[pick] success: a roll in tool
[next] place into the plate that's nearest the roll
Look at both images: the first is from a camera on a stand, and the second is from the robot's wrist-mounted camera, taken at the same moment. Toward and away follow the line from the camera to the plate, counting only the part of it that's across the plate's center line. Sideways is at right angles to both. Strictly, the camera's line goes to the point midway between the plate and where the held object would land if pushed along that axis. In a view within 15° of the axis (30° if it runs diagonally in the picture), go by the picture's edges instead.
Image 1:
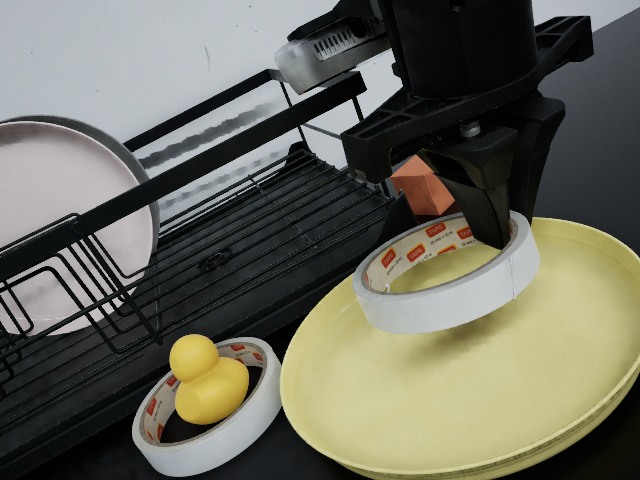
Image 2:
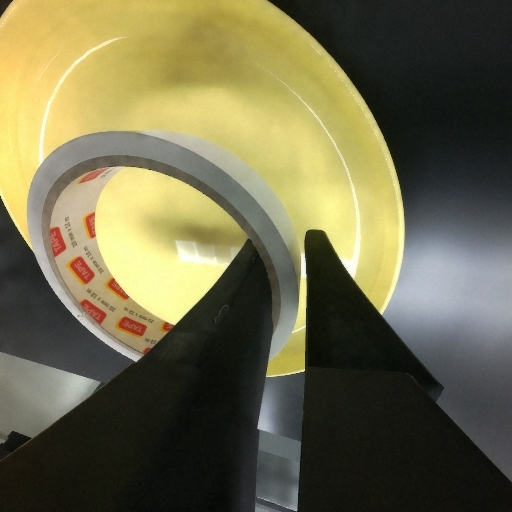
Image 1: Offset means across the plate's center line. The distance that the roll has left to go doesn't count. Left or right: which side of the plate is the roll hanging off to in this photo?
right
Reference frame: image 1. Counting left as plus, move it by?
8.0 mm
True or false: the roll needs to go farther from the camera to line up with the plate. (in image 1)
False
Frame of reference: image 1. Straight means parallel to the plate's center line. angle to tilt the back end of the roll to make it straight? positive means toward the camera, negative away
+6°
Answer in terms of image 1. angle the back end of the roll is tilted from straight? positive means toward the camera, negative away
-6°
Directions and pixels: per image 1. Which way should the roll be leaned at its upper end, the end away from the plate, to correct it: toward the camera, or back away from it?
Toward the camera
